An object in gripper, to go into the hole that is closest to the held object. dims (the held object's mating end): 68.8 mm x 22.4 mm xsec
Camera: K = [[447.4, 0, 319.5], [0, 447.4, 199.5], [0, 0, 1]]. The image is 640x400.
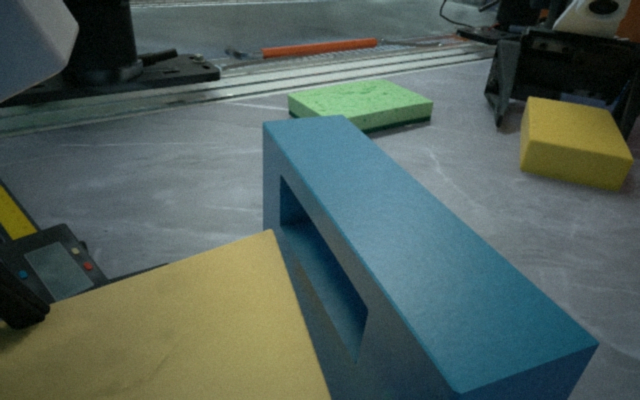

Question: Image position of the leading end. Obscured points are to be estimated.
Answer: (305, 319)
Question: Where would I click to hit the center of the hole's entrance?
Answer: (313, 256)
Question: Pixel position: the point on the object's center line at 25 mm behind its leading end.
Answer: (224, 349)
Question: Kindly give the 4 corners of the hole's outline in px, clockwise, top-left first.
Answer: (280, 172), (368, 306), (358, 369), (279, 224)
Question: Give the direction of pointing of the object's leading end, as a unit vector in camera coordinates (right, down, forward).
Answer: [0.94, -0.31, 0.13]
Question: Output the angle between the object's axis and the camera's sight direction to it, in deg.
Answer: 89°
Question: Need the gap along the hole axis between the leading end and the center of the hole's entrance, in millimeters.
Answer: 7 mm
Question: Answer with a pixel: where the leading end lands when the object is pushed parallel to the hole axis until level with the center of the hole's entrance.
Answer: (326, 314)
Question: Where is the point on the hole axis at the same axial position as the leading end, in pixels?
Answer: (292, 260)
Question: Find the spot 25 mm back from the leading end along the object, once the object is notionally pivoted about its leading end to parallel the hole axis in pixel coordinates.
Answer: (221, 341)
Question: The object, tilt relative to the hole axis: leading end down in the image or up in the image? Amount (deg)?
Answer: up, 7°
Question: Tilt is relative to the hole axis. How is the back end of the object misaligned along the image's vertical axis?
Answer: Tilted down
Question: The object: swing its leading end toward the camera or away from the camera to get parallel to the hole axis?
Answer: away
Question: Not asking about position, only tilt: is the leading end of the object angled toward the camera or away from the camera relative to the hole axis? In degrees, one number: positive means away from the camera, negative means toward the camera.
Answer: -14
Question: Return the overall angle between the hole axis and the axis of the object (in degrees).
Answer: 15°
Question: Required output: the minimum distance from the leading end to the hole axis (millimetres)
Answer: 18 mm
